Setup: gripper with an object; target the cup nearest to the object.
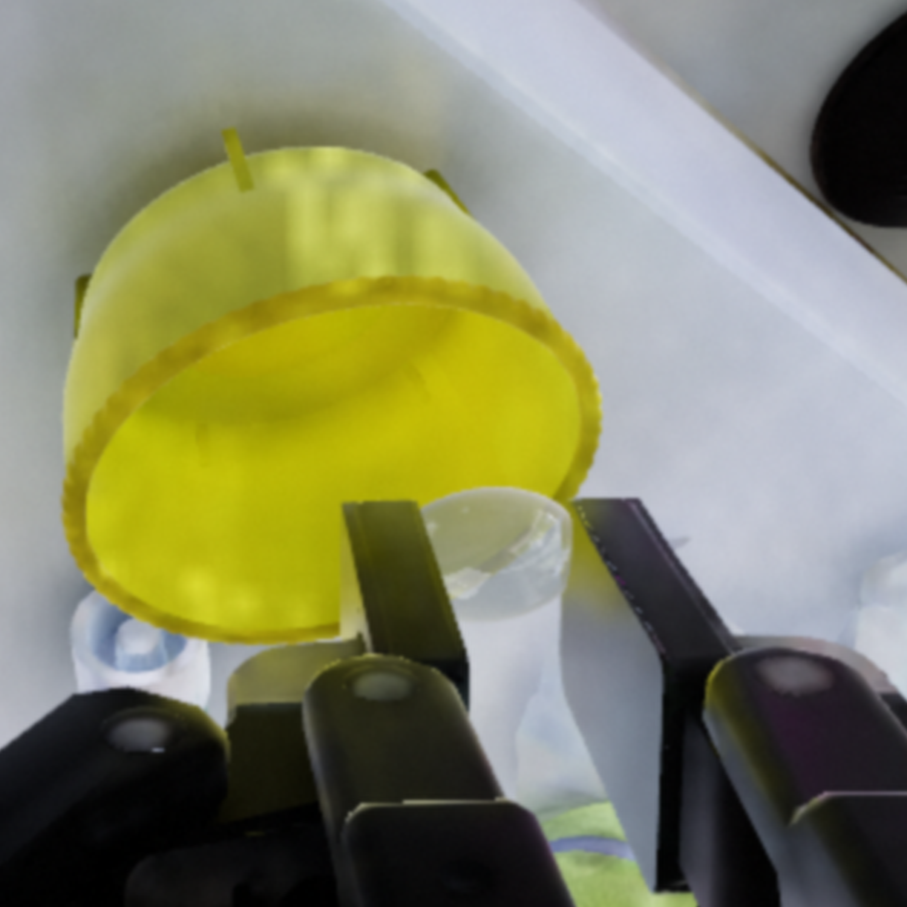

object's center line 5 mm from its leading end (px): (489, 574)
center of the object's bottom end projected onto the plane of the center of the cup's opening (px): (451, 452)
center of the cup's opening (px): (336, 488)
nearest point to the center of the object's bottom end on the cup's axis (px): (362, 570)
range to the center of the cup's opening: 18.1 cm
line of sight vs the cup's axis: 53°
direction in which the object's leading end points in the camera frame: [0.00, -0.76, 0.65]

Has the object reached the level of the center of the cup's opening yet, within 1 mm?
no
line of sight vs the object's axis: 56°
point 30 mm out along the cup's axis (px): (412, 731)
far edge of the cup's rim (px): (387, 616)

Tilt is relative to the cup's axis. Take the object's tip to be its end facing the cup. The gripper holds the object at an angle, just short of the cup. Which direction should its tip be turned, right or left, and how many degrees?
Left, 10 degrees
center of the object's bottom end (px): (482, 533)
